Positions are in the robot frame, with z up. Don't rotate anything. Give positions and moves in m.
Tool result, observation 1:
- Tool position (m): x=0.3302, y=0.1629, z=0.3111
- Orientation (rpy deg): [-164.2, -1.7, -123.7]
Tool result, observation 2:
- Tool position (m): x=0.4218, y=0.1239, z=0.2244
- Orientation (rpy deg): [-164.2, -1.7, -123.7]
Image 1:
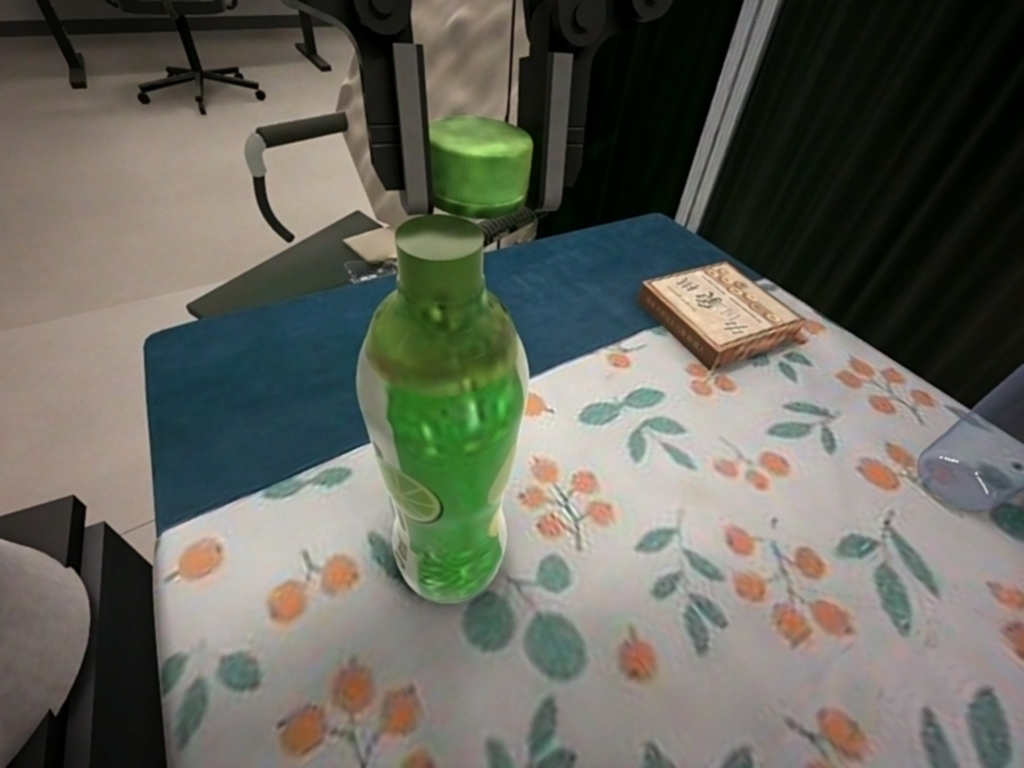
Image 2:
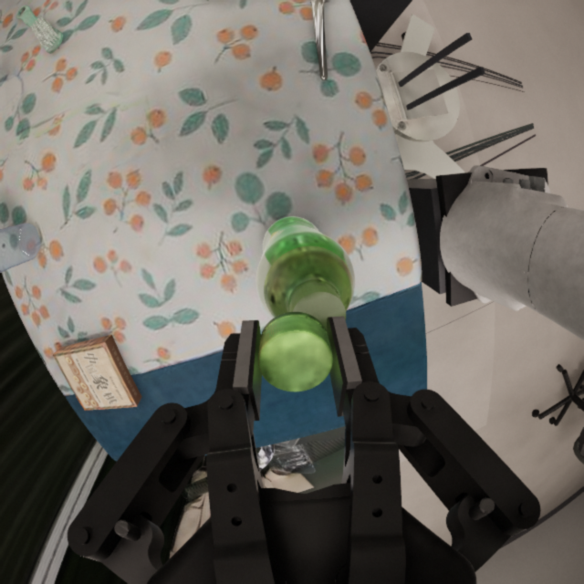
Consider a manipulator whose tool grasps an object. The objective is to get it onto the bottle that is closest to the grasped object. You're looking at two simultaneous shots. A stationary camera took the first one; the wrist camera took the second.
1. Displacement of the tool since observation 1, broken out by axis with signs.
x=0.0916, y=-0.0390, z=-0.0867
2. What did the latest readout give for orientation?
[-164.2, -1.7, -123.7]
